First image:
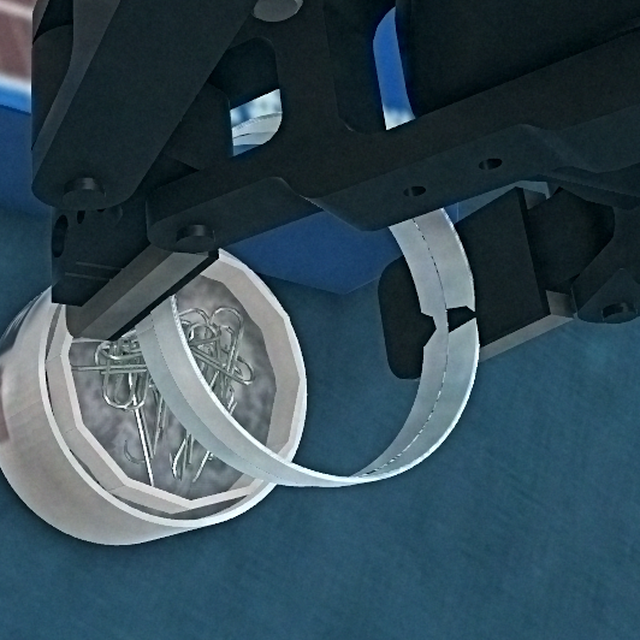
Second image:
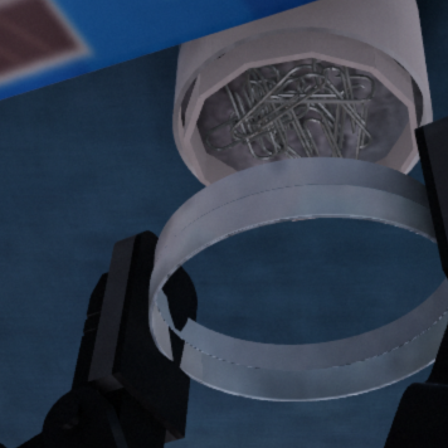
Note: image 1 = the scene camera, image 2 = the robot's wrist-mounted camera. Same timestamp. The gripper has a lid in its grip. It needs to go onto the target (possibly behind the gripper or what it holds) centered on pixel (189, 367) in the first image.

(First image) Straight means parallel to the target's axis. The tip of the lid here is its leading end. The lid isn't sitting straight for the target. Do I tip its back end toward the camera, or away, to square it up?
Toward
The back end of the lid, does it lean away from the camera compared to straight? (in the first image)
Yes
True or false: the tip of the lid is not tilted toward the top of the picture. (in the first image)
False
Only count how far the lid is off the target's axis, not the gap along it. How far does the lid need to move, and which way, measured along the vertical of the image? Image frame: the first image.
1.7 mm toward the bottom
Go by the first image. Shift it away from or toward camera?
Toward
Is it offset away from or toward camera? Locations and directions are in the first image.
Away
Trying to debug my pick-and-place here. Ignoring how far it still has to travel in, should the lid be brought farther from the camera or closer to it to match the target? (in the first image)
Closer
